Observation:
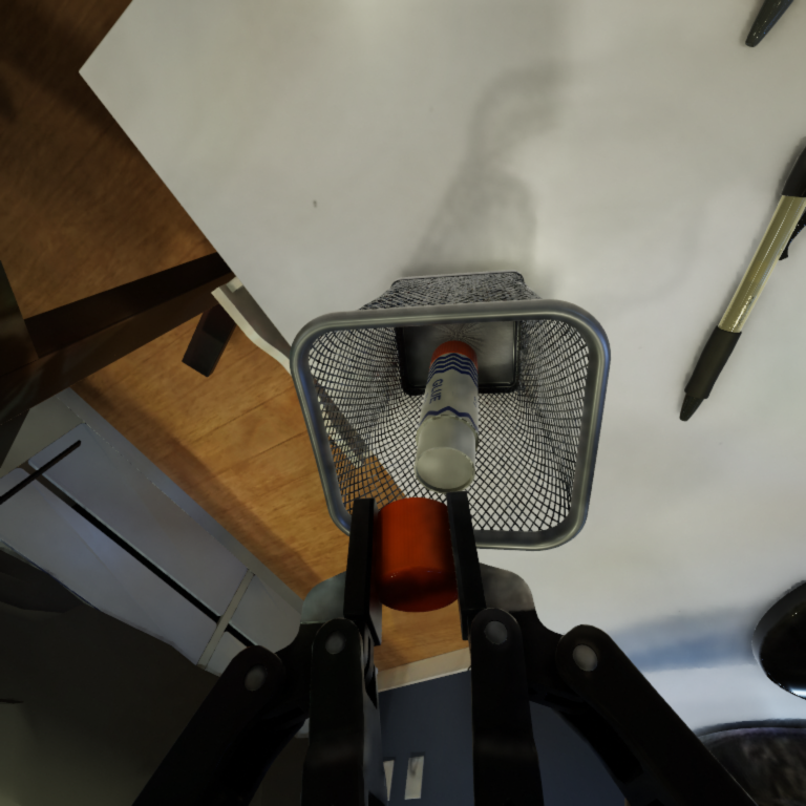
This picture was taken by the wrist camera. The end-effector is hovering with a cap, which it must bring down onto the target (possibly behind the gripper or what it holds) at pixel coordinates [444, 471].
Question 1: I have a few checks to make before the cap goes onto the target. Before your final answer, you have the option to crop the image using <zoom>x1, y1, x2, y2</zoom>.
<zoom>310, 390, 570, 650</zoom>
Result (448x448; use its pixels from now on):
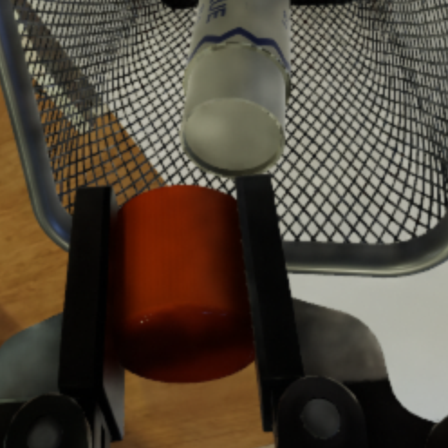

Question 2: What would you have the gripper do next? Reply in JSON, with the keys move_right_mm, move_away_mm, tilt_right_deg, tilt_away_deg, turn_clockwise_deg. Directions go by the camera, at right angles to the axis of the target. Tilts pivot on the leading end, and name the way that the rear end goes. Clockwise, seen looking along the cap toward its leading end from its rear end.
{"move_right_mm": 8.0, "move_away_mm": -2.9, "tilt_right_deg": -10, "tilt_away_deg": -8, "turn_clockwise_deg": 0}
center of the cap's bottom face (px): [181, 226]
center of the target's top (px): [231, 139]
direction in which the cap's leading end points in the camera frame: [-0.02, -0.64, 0.77]
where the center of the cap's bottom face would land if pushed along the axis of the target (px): [194, 144]
